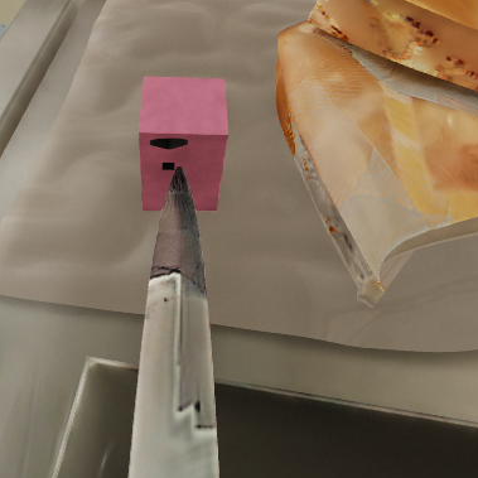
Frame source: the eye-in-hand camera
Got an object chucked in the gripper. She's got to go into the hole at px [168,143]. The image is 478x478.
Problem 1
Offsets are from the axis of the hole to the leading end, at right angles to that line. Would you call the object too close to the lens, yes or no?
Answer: No

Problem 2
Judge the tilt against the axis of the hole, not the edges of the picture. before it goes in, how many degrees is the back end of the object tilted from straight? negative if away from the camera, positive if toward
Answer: +21°

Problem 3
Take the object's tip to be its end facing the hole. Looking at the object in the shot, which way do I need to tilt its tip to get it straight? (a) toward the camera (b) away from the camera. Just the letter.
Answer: a

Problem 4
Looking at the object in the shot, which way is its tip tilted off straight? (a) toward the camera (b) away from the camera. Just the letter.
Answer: b

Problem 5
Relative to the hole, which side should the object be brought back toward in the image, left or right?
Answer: Left

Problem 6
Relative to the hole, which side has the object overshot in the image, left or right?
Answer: Right

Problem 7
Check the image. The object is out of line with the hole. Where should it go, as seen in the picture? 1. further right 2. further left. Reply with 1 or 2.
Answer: 2
